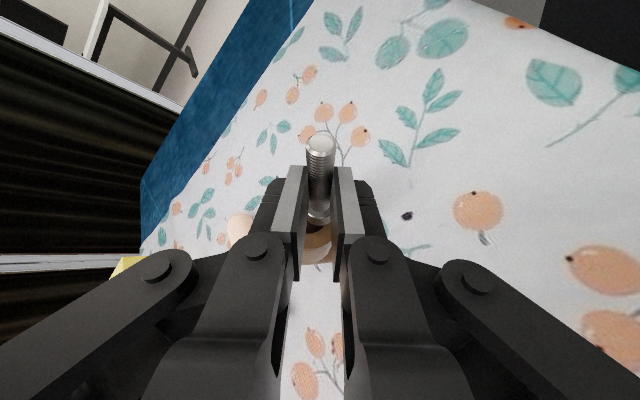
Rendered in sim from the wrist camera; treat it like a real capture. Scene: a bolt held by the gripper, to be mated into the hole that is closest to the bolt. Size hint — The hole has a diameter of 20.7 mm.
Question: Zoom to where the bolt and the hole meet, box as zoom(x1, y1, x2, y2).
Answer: zoom(270, 110, 410, 250)
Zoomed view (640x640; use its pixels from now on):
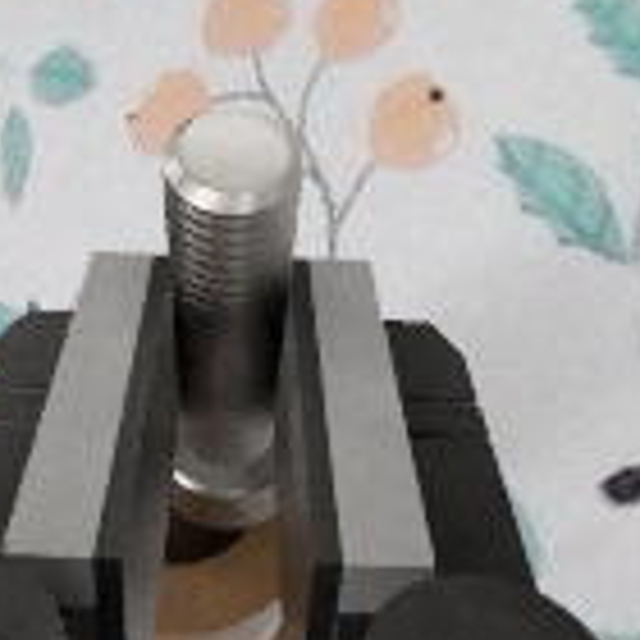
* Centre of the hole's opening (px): (173, 478)
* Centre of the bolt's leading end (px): (226, 466)
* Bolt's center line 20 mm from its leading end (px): (228, 373)
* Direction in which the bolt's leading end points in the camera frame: [-0.01, 0.48, 0.88]
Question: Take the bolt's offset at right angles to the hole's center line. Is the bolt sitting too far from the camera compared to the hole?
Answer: Yes
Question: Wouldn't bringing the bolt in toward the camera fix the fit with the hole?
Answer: Yes
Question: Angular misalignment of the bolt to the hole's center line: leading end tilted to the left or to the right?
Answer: Right
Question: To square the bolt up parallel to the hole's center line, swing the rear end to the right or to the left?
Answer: Right
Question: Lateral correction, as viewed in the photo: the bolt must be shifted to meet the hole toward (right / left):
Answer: Left
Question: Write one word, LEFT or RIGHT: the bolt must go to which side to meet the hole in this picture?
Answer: LEFT
